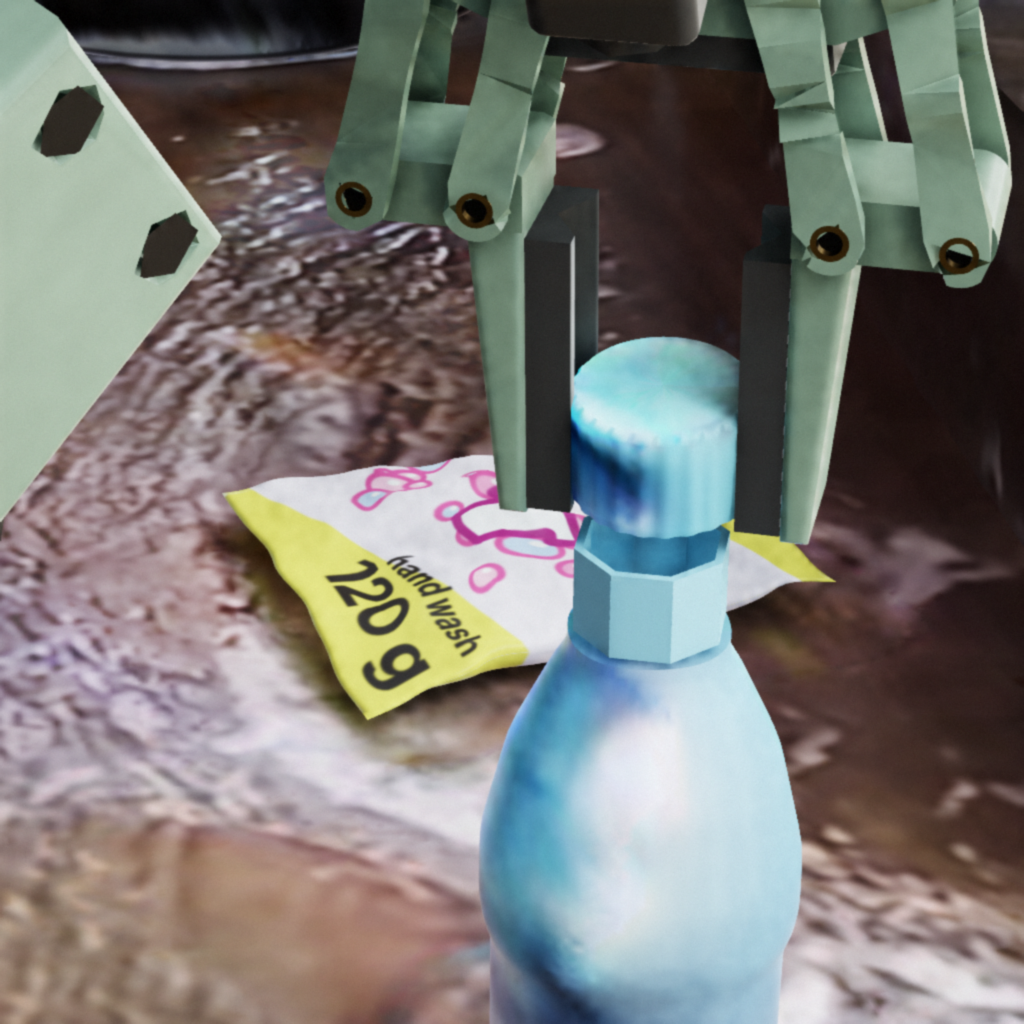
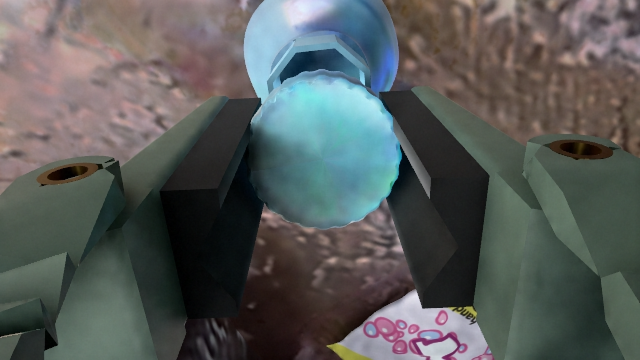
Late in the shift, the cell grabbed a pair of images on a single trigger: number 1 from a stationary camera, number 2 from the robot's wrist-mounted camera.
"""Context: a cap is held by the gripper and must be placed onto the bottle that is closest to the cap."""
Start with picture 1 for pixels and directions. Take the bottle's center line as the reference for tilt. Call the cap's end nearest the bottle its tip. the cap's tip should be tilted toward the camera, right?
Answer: yes
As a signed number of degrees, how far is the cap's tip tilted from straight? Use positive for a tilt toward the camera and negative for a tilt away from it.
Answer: -7°
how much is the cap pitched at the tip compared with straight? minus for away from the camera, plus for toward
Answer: -7°
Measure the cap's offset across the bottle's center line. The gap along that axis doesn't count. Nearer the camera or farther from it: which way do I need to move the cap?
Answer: Nearer the camera.
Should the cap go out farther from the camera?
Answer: No
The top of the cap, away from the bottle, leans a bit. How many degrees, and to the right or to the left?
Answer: 2° to the left
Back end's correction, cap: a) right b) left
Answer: a
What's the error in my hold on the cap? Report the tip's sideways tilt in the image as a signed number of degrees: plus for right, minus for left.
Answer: 2°
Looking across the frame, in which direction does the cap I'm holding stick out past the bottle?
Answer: To the right.
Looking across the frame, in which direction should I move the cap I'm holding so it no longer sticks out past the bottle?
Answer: To the left.
